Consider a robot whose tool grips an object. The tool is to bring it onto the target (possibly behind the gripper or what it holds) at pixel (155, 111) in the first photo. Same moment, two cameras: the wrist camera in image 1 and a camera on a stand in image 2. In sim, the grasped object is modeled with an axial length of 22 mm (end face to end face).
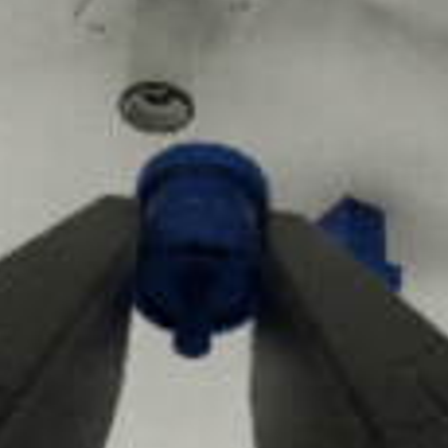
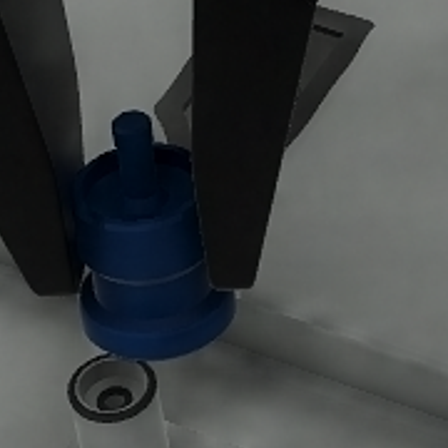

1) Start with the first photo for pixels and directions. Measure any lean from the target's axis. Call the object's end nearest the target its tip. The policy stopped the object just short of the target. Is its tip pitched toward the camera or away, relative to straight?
Its tip is pitched away from the camera.
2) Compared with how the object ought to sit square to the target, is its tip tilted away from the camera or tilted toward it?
Away from the camera
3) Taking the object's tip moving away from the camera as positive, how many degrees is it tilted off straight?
11°
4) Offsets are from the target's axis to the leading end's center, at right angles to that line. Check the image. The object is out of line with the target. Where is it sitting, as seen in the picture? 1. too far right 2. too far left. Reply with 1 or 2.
1
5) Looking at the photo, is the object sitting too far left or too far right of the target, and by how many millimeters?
Too far right, 6.0 mm
